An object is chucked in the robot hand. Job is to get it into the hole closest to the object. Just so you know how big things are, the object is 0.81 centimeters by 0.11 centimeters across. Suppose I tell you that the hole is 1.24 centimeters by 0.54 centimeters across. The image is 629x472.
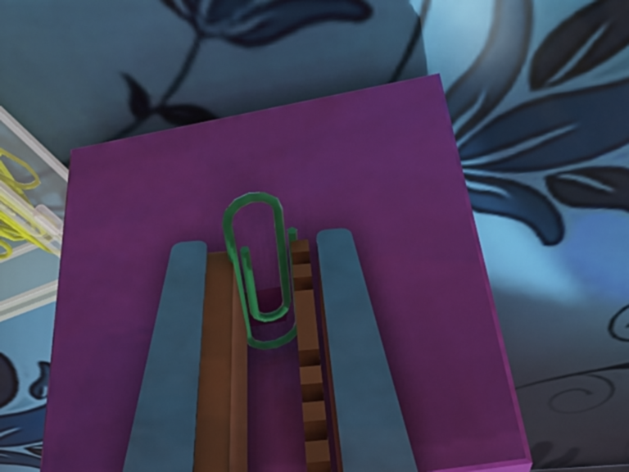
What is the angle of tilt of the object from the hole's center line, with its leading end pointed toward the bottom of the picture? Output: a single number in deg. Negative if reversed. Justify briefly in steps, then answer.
Leading end at (275, 346)
20 mm back along its center line: (263, 250)
If it were straight, that would be at (231, 285)
The difference has a component of 35.9 px toward the top of the picture
At about 8.07 px/mm, that's 35.9 / 8.07 = 4.4 mm
Its rear end leans asin(4.4 / 20) = 13° that way, so its leading end points toward the bottom of the picture
Answer: 13
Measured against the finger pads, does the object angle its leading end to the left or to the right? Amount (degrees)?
left, 1 degree
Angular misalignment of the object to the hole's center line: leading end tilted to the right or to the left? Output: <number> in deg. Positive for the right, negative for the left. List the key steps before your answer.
Leading end at (275, 346)
20 mm back along its center line: (263, 250)
If it were straight, that would be at (231, 285)
The difference has a component of 28.4 px to the right
At about 8.66 px/mm, that's 28.4 / 8.66 = 3.3 mm
Its rear end leans asin(3.3 / 20) = 9° that way, so its leading end points to the left
Answer: -9
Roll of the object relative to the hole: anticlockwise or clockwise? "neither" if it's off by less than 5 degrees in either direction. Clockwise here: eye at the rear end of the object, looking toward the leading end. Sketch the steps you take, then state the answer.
Across its leading end, its midline runs from (254, 352) to (296, 339)
Matched to the hole, that would run from (253, 347) to (298, 344)
So it's rolled about 15° anticlockwise
Answer: anticlockwise
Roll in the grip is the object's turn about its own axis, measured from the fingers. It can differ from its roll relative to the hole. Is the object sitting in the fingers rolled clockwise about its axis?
no
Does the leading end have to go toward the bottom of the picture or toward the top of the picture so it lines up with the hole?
up
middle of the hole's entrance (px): (246, 309)
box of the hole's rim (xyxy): [204, 285, 290, 334]
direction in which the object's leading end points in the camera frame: [0.03, 0.66, 0.75]
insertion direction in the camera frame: [0.20, 0.47, 0.86]
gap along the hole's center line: 1.1 mm
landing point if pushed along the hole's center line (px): (277, 348)
